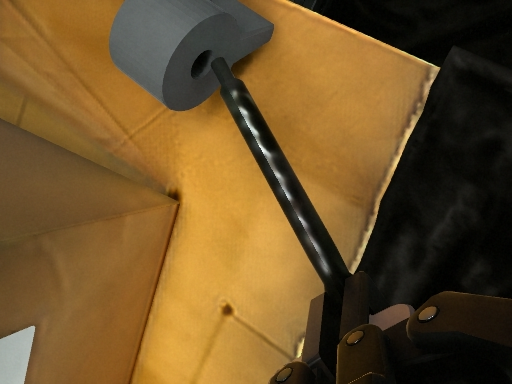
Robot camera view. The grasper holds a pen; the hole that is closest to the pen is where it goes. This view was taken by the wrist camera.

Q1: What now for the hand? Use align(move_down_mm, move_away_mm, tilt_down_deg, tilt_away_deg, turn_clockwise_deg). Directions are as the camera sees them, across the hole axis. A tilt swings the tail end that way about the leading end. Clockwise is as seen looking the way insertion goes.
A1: align(4.0, -1.8, -22, 7, 0)
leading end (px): x=217, y=62
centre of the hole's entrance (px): x=202, y=64
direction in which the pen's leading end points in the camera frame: [-0.44, -0.83, 0.34]
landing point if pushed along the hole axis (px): x=210, y=57
